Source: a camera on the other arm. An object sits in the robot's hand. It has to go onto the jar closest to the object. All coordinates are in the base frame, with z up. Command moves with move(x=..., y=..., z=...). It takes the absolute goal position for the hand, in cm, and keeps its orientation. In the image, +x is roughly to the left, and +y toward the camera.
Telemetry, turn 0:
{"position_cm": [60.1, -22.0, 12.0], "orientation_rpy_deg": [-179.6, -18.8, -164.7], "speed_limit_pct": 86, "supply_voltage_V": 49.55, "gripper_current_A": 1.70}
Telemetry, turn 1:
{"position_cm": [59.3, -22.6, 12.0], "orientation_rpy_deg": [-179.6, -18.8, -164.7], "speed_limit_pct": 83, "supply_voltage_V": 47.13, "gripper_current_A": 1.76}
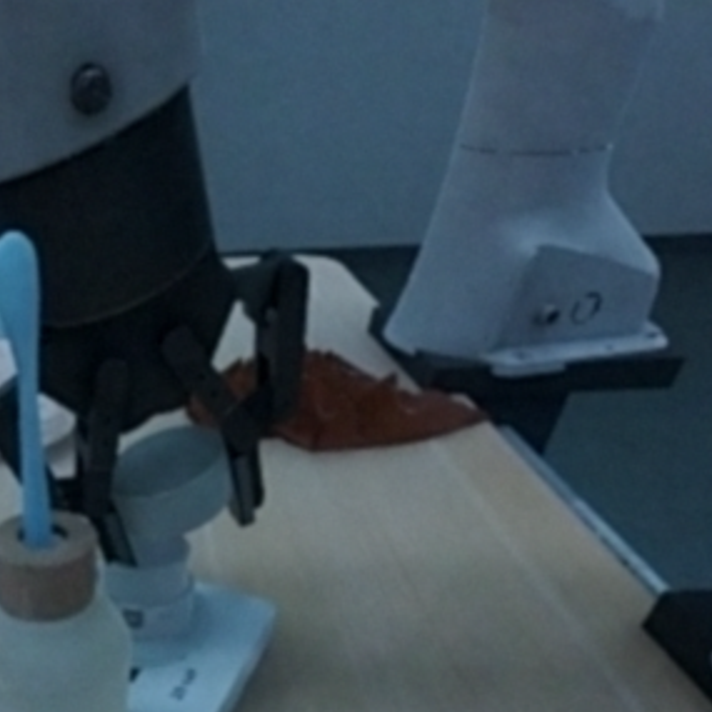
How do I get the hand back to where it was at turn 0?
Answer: move(x=60.1, y=-22.0, z=12.0)
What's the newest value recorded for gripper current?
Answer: 1.76 A
